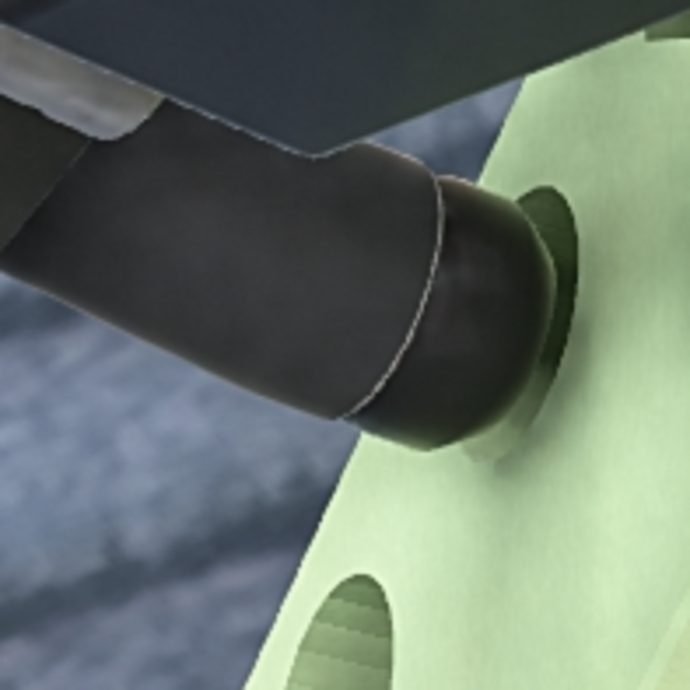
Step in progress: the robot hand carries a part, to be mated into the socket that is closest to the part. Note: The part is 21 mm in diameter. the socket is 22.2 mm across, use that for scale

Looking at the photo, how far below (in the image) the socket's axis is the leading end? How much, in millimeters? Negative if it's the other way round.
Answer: +1.5
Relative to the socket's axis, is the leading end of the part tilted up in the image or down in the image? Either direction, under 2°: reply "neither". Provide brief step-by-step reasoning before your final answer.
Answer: Leading end at (518, 346)
30 mm back along its center line: (177, 217)
If it were straight, that would be at (164, 252)
The difference has a component of 37.2 px up in the image
At about 13.26 px/mm, that's 37.2 / 13.26 = 2.8 mm
Its tail end leans asin(2.8 / 30) = 5° that way, so its leading end points down in the image
=> down
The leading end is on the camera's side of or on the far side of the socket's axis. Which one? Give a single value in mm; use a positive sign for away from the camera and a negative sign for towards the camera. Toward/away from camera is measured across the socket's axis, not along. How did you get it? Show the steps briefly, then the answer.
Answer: Leading end at (518, 346), socket at (512, 324)
Gap along the axis ≈ 1.7 mm
Pushed straight in, it lands at (538, 351)
Its miss has a component of 31.4 px towards the camera
Scale that way ≈ 5.04 px/mm
Offset = 31.4 / 5.04 = 6.2 mm
=> -6.2
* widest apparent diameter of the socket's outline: 287 px
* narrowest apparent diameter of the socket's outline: 111 px
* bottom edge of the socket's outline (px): (475, 463)
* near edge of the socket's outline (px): (568, 338)
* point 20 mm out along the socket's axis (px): (281, 262)
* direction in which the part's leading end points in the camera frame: [0.88, 0.33, 0.35]
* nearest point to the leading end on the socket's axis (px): (493, 319)
